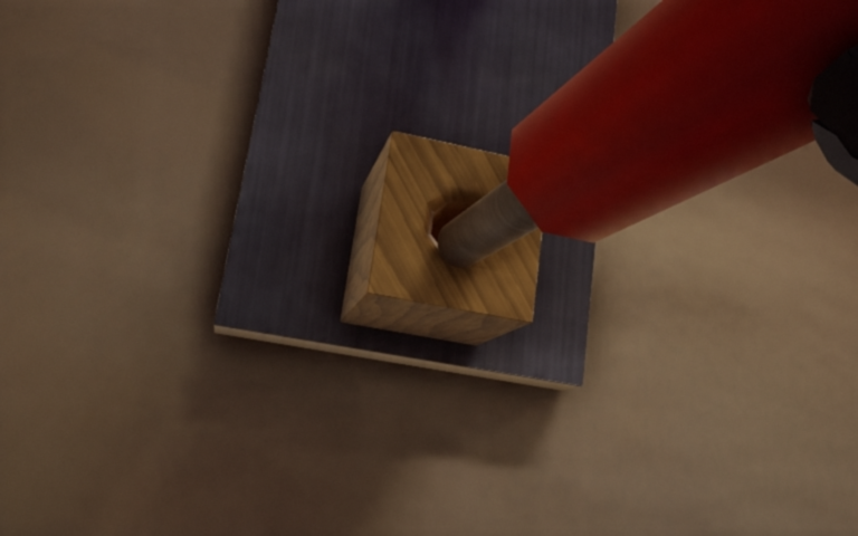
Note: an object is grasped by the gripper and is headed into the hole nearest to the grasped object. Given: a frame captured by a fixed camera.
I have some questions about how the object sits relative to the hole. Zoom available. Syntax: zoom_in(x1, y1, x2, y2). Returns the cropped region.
zoom_in(370, 150, 570, 350)
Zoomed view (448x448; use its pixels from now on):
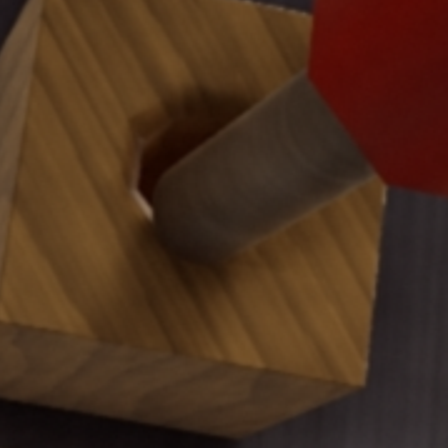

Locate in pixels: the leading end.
(200, 213)

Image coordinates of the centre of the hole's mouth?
(207, 171)

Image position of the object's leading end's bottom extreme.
(200, 266)

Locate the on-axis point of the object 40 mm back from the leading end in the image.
(445, 54)

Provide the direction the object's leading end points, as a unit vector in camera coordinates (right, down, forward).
[-0.33, 0.21, 0.92]

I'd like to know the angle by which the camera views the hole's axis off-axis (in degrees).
21.8 degrees

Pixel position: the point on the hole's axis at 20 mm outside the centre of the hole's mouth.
(286, 98)

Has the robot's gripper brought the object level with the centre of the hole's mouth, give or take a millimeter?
Yes

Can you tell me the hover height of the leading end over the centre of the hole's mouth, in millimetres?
1 mm

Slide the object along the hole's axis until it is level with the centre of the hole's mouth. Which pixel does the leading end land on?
(196, 216)

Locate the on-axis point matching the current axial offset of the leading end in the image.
(210, 168)

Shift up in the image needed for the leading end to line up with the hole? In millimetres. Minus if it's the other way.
4

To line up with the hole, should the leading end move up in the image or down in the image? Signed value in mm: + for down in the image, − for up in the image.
-4

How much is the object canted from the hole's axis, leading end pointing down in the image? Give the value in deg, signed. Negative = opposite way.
0.5

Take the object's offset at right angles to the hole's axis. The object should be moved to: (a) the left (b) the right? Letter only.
b

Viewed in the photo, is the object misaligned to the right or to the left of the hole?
Left

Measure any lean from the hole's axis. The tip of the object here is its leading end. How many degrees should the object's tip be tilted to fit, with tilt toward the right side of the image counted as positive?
5.5°

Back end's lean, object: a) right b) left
a

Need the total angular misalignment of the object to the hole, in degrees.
5.6 degrees
